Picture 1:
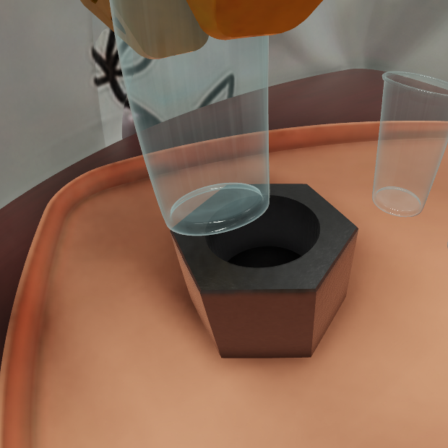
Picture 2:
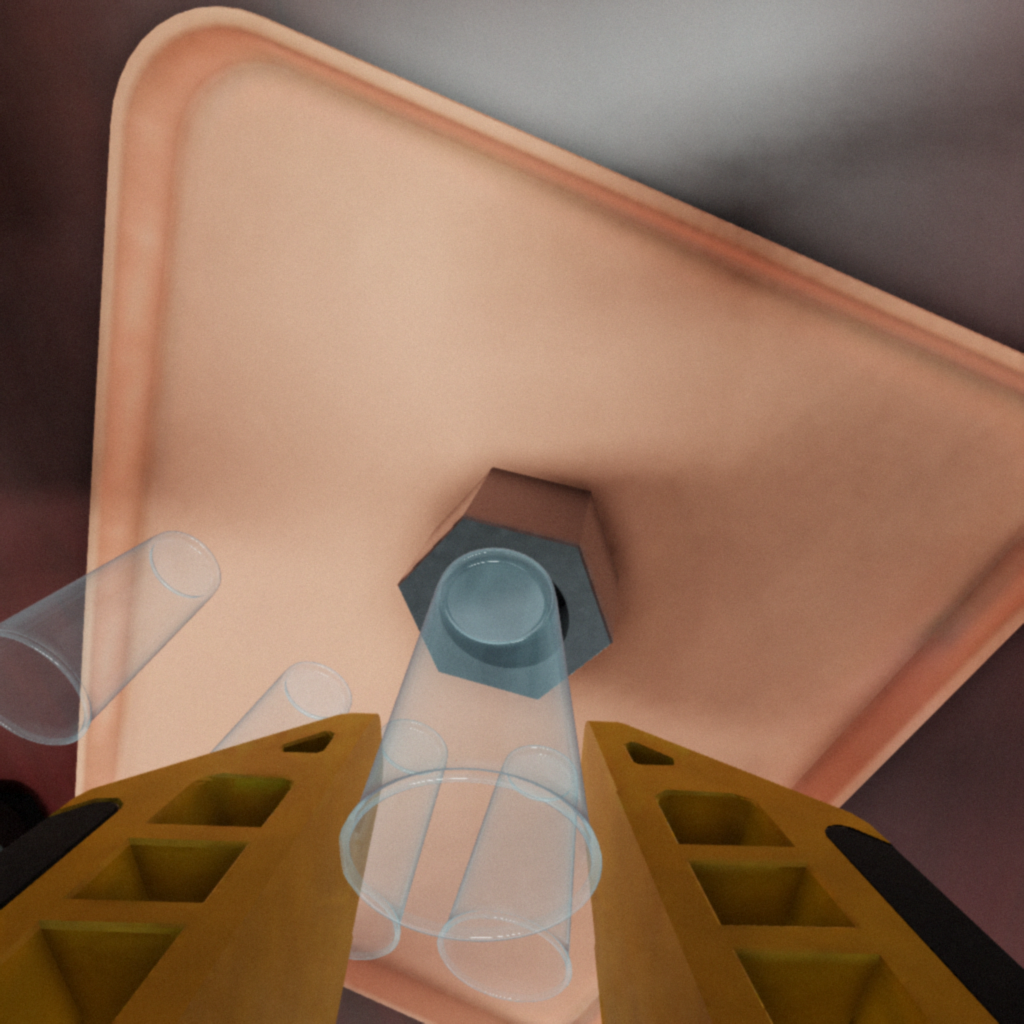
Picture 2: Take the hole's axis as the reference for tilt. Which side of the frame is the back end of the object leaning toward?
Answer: Right
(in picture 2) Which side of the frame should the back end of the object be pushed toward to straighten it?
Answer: Left
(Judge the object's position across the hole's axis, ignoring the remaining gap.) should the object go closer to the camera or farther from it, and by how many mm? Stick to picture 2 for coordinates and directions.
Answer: farther from the camera, 10.9 mm
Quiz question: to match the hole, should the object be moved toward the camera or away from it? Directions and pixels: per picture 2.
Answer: Away from it
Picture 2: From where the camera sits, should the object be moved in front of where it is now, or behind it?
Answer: behind
